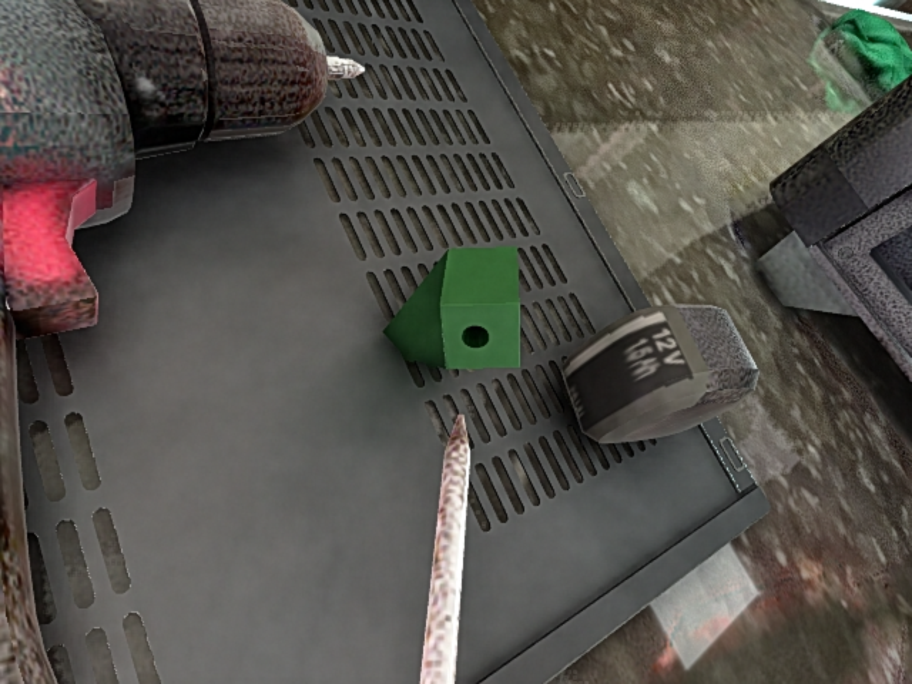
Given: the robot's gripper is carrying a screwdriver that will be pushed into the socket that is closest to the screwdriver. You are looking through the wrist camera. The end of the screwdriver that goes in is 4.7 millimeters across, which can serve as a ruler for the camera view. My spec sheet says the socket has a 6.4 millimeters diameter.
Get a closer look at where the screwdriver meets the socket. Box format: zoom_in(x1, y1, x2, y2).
zoom_in(320, 290, 630, 600)
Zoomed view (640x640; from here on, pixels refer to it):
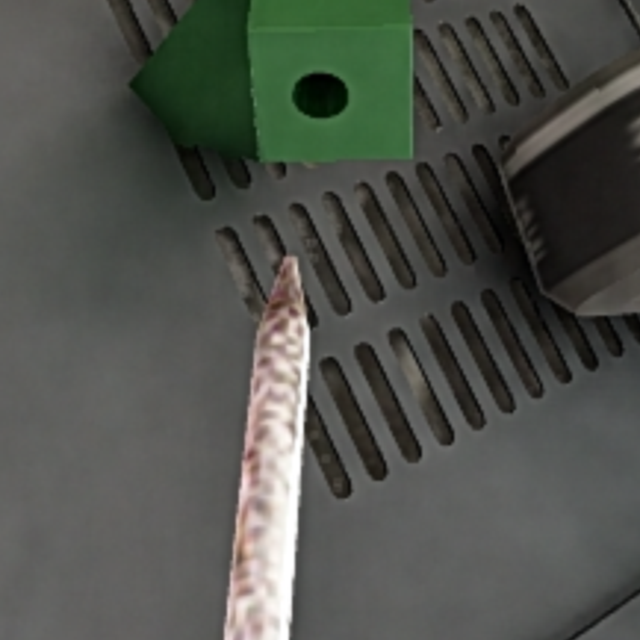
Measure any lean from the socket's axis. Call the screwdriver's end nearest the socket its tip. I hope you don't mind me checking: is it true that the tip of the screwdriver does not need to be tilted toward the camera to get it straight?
Yes
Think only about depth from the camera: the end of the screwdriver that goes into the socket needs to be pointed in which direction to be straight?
Away from the camera
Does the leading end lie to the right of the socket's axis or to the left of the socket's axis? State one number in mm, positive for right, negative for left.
-2
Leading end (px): (290, 259)
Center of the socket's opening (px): (320, 95)
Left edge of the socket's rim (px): (291, 93)
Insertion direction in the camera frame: [0.06, -0.58, 0.81]
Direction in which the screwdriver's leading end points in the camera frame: [0.08, -0.67, 0.74]
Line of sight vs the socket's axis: 35°
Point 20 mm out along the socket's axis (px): (313, 211)
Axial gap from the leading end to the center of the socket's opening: 27 mm
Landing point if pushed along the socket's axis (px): (303, 97)
